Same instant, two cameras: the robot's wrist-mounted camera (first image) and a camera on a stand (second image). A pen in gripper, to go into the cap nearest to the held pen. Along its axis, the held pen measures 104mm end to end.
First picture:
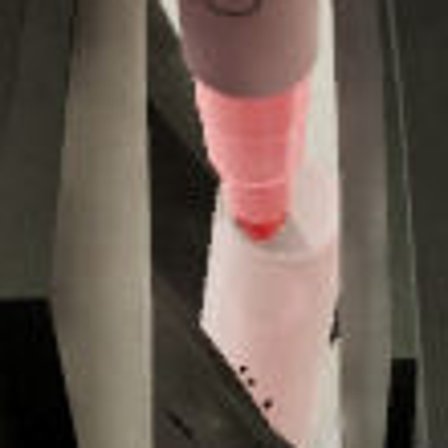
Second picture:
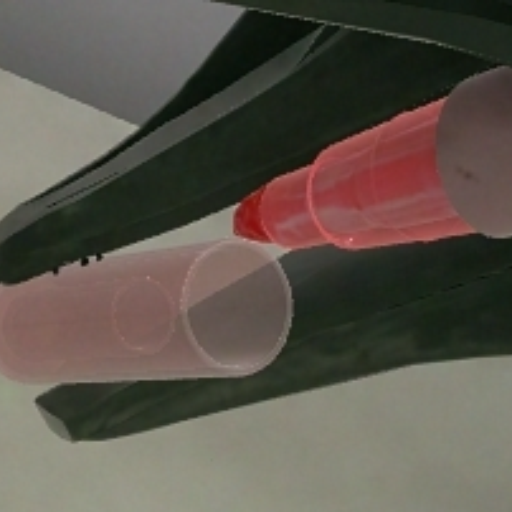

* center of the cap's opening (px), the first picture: (283, 206)
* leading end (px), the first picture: (259, 238)
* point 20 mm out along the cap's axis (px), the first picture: (303, 71)
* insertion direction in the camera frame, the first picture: [-0.11, 0.57, 0.82]
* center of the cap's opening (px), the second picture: (237, 306)
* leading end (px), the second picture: (236, 223)
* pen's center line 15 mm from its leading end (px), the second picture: (366, 187)
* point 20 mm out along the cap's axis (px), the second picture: (393, 291)
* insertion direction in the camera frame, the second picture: [-0.43, -0.04, 0.90]
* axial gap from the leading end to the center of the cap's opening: 0.005 m
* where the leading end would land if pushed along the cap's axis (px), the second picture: (203, 230)
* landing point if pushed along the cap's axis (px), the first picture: (255, 268)

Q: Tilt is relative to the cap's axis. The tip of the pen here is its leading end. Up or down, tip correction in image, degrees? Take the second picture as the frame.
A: Up 4°

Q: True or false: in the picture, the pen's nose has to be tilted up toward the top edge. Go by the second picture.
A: True

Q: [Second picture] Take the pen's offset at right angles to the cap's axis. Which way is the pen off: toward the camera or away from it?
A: Toward the camera, 3 mm.

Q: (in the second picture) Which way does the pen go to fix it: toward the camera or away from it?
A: Away from the camera, 3 mm.

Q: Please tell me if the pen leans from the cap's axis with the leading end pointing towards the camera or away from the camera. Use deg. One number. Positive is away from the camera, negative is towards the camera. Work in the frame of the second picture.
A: -5

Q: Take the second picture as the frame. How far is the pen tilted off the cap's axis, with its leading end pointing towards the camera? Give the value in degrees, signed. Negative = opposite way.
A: 5

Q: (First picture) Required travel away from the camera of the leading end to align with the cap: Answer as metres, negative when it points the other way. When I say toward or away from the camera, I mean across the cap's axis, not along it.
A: 0.007

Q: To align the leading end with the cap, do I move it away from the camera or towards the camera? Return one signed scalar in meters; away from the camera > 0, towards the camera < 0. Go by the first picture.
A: 0.007
